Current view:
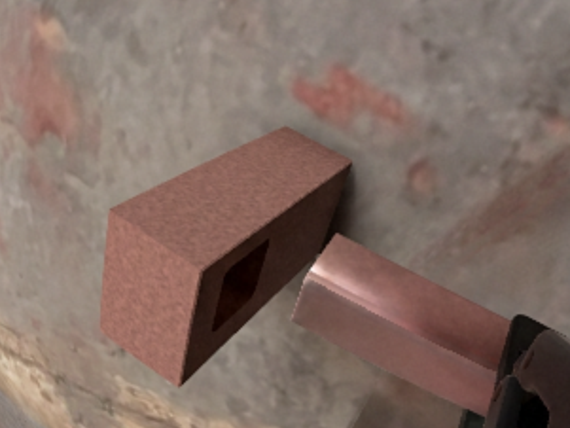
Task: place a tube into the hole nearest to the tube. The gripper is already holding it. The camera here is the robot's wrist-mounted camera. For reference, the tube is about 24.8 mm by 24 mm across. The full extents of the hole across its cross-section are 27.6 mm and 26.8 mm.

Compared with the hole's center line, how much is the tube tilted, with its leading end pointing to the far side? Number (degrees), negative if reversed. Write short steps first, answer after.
If it were straight, the tube would be seen about 78° from end-on
It's seen about 82° from end-on
Its rear end leans 82 - 78 = 4° to the far side, so its leading end points to the near side
So: -4
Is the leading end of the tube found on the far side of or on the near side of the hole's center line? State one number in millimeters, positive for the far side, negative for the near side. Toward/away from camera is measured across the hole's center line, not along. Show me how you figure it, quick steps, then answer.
Leading end at (313, 276), hole at (240, 285)
Gap along the axis ≈ 19.2 mm
Pushed straight in, it lands at (263, 248)
Its miss has a component of 1.6 px to the far side
Scale that way ≈ 0.94 px/mm
Offset = 1.6 / 0.94 = 1.7 mm
So: 1.7
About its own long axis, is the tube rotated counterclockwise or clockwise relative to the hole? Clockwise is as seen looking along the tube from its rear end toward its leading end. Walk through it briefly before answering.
Across its leading end, its midline runs from (296, 301) to (329, 254)
Matched to the hole, that would run from (298, 296) to (327, 259)
So it's rolled about 11° counterclockwise
So: counterclockwise
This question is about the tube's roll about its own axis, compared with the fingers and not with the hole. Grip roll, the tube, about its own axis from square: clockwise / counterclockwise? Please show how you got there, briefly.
Across its leading end, its midline runs from (296, 301) to (329, 254)
Square in the fingers, that would run from (298, 296) to (327, 259)
So it's rolled about 11° counterclockwise
So: counterclockwise
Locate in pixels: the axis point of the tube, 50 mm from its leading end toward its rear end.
(454, 348)
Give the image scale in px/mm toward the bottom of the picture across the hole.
3.1
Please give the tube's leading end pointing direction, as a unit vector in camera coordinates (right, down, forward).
[-0.89, -0.45, 0.03]
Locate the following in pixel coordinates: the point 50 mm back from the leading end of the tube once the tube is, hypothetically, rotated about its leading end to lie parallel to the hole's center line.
(453, 351)
